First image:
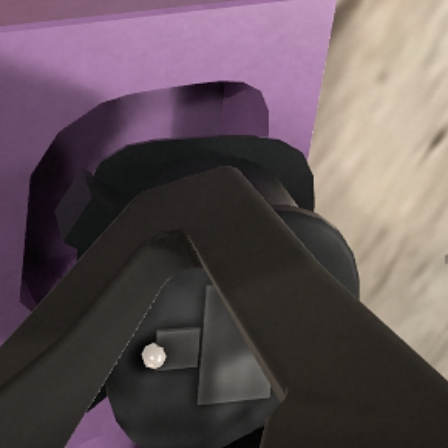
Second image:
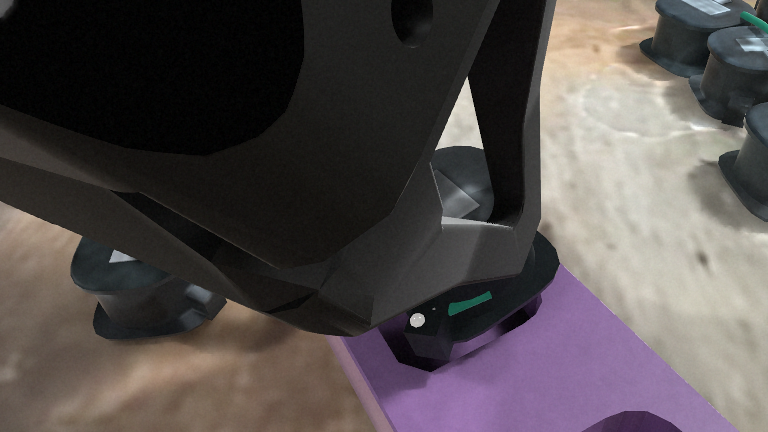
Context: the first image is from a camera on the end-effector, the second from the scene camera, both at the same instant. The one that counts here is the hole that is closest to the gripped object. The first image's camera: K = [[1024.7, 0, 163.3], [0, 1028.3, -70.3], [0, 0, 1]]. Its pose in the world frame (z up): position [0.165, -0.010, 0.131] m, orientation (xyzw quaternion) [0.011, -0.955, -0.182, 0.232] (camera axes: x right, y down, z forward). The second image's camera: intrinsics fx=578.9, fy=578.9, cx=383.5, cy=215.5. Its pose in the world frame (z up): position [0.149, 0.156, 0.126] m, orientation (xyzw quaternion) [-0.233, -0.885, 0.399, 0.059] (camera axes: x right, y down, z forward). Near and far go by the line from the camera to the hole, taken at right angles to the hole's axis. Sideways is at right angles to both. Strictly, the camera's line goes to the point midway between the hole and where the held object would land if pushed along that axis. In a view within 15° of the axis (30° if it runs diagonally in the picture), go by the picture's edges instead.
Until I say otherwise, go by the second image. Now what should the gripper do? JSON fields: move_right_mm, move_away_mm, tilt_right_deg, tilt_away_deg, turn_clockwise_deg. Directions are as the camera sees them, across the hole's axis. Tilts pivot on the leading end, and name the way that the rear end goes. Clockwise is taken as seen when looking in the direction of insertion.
{"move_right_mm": -3.5, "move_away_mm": 2.3, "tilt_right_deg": 16, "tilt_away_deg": 1, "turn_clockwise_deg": 0}
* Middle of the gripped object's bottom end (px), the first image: [182, 251]
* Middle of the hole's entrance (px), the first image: [150, 199]
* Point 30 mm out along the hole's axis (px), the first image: [255, 339]
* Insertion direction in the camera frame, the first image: [-0.44, -0.35, 0.83]
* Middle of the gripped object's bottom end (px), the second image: [459, 270]
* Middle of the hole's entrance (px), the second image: [443, 285]
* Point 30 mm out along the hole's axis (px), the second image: [442, 189]
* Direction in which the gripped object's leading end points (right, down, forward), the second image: [0.35, 0.70, 0.63]
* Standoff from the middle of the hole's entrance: 7.9 mm
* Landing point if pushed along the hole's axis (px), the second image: [459, 293]
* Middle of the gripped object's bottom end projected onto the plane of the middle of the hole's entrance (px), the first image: [158, 219]
